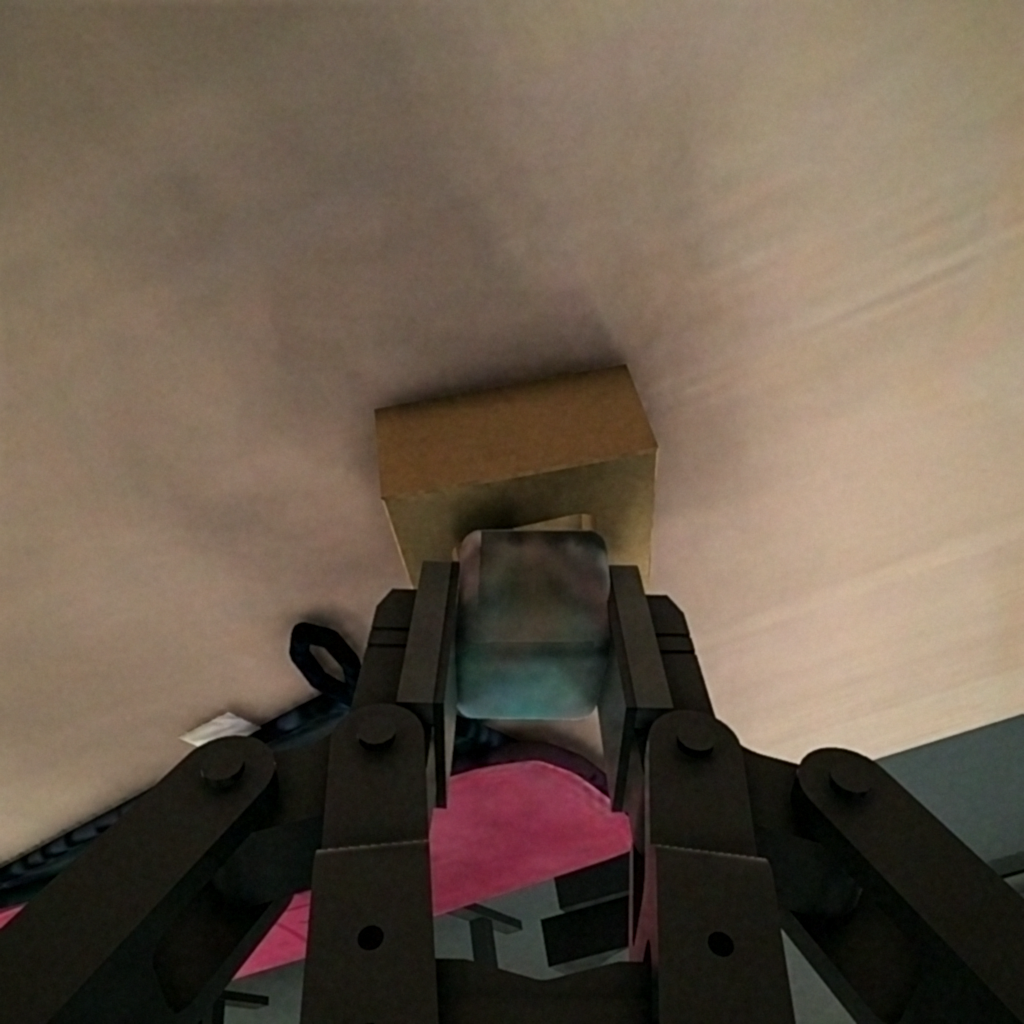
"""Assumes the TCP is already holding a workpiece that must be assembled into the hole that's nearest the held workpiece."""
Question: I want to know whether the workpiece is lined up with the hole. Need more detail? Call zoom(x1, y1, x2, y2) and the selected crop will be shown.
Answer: zoom(350, 460, 690, 800)
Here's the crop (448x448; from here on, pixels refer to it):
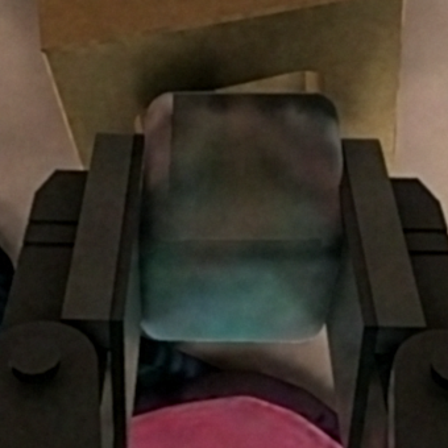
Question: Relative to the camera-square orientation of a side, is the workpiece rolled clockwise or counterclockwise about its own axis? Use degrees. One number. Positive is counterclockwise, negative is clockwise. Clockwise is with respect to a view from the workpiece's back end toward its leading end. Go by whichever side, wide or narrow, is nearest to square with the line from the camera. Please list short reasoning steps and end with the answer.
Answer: Across its leading end, its midline runs from (150, 137) to (323, 143)
Square to the camera, that would run from (150, 140) to (323, 140)
So it's rolled about 4° clockwise
Answer: -4
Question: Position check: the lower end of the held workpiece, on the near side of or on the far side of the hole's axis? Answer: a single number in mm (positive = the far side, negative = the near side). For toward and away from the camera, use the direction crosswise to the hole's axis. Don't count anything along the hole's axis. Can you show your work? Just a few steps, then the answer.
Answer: Leading end at (236, 140), hole at (234, 146)
Gap along the axis ≈ 4.6 mm
Pushed straight in, it lands at (231, 115)
Its miss has a component of 31.0 px to the near side
Scale that way ≈ 4.0 px/mm
Offset = 31.0 / 4.0 = 7.8 mm
Answer: -7.8
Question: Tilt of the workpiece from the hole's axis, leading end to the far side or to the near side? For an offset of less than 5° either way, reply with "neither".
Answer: neither
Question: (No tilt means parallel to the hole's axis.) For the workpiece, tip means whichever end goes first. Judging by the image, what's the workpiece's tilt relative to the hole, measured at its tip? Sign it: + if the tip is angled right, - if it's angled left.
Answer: 10°
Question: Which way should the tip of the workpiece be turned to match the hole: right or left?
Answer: Left
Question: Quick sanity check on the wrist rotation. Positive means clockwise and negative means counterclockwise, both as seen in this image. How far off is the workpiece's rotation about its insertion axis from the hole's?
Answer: 8°
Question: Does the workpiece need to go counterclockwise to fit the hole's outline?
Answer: Yes
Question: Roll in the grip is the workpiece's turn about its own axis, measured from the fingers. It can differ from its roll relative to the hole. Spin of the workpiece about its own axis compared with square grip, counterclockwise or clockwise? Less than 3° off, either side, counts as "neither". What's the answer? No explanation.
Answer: neither
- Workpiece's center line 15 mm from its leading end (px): (237, 231)
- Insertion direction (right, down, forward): [-0.16, -0.76, 0.64]
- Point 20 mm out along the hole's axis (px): (259, 262)
